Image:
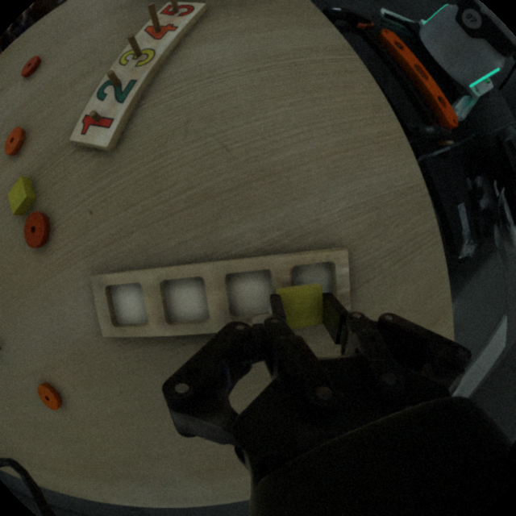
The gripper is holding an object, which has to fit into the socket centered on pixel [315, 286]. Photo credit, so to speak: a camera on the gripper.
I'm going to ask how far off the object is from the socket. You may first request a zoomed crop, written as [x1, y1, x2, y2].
[210, 250, 370, 410]
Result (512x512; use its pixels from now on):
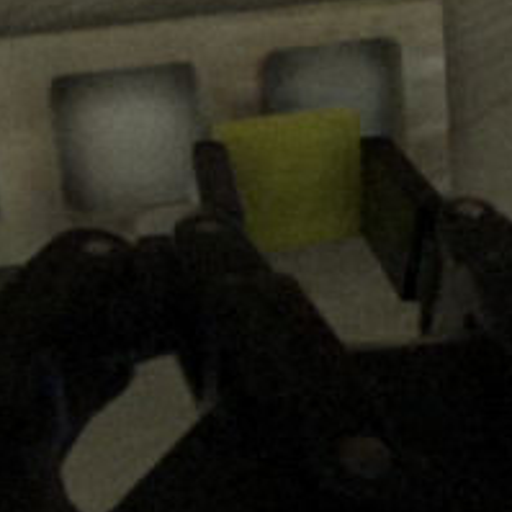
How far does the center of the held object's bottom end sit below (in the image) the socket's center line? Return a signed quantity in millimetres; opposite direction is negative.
12.3
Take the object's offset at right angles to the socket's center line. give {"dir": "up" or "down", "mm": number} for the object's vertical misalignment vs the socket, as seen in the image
{"dir": "down", "mm": 12.3}
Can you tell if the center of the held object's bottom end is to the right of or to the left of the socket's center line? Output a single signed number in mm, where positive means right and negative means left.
-14.7
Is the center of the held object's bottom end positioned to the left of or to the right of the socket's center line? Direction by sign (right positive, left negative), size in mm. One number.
-14.7
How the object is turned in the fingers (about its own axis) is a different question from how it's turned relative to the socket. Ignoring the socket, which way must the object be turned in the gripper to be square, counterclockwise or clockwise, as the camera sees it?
It must be turned clockwise in the gripper.
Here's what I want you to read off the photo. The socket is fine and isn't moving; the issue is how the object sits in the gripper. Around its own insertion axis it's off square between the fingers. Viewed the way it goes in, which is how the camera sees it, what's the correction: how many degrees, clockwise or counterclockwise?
6 degrees clockwise
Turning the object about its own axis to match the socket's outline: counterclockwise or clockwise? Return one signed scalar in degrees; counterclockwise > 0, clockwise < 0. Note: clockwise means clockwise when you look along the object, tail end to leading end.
-1
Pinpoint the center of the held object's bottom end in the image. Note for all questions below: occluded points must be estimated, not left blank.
(285, 173)
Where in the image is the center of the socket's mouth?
(338, 116)
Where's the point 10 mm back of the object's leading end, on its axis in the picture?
(294, 186)
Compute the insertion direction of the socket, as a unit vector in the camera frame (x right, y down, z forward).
[-0.08, -0.06, 0.99]
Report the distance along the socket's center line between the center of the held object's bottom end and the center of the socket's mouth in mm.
5.5 mm
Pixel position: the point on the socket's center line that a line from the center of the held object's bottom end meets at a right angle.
(346, 120)
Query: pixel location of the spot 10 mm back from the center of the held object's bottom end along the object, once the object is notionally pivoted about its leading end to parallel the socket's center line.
(296, 184)
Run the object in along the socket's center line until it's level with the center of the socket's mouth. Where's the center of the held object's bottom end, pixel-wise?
(279, 168)
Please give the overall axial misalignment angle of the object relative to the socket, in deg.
4 deg
